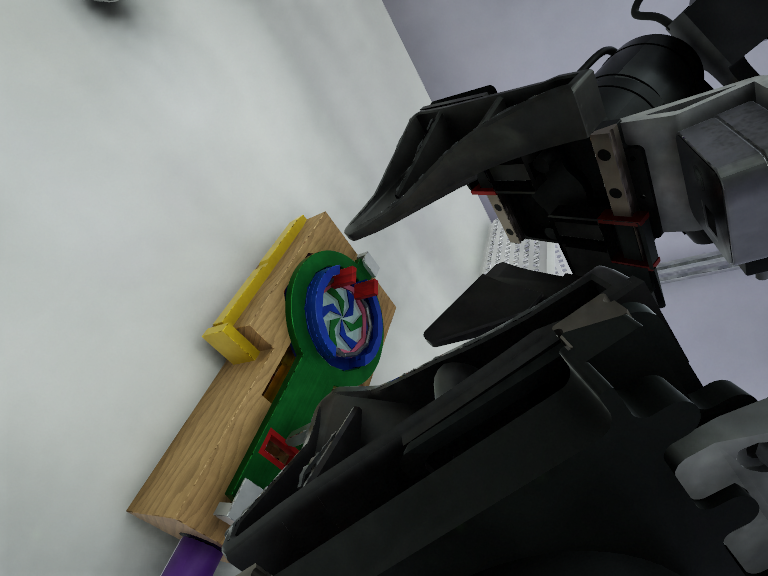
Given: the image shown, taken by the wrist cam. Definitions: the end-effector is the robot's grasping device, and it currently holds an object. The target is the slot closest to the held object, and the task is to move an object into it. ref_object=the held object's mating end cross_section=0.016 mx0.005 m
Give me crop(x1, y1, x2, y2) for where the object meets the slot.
crop(230, 410, 330, 510)
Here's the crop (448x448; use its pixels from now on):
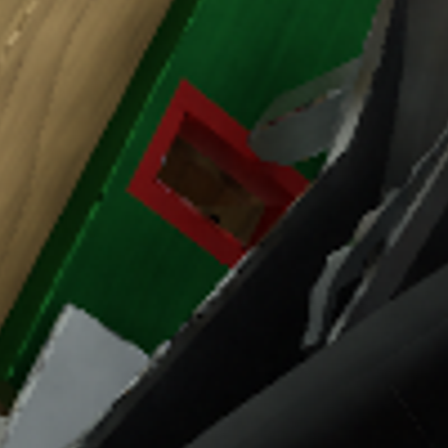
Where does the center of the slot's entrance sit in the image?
(229, 191)
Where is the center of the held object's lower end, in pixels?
(292, 180)
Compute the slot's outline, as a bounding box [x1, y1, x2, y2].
[158, 117, 295, 263]
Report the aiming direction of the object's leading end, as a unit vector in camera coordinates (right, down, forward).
[-0.75, 0.48, 0.46]
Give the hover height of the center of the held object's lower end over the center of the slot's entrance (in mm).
6.5 mm
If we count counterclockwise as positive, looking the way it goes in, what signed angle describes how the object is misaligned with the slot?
-16°
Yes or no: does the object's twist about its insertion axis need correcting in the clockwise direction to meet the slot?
No
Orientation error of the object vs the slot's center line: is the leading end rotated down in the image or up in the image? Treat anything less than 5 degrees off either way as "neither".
down
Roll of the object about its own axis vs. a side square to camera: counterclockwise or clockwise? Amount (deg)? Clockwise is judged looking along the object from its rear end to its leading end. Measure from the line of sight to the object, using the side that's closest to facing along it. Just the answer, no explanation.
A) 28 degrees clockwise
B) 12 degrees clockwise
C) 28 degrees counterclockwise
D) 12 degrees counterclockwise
C
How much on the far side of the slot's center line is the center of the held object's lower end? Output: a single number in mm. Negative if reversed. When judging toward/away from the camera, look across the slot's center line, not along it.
+2.4
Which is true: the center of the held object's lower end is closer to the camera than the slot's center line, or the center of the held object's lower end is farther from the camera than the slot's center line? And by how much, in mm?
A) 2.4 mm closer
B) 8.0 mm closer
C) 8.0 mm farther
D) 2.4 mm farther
D
